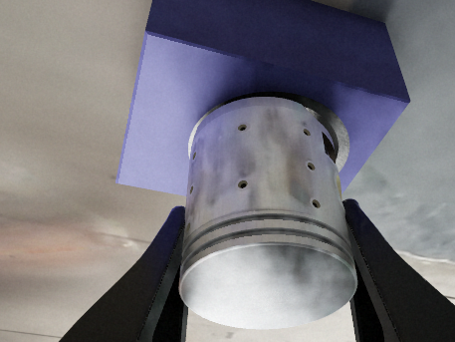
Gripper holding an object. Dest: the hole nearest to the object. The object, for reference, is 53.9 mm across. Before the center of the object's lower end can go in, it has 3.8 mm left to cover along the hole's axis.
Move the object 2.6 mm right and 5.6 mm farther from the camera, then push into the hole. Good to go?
Yes. It's already straight, so go ahead.
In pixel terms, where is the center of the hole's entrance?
[268, 153]
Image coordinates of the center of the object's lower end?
[262, 150]
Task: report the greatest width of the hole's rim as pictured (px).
139 px
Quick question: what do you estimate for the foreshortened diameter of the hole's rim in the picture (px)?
94 px
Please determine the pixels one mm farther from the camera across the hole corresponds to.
1.7
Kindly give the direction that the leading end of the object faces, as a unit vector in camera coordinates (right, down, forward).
[-0.03, -0.74, 0.68]
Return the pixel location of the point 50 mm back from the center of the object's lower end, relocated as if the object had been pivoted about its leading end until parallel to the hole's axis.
[265, 267]
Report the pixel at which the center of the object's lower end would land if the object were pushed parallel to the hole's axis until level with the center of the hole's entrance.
[262, 143]
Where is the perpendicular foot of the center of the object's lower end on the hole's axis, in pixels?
[269, 160]
